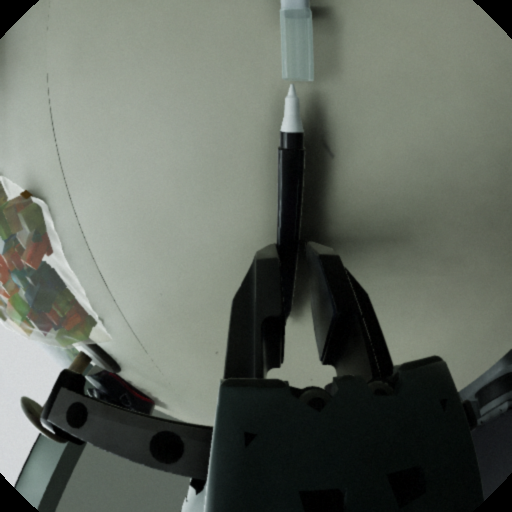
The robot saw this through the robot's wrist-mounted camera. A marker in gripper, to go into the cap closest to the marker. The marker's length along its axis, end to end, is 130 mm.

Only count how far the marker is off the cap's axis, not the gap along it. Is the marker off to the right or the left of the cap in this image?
The left
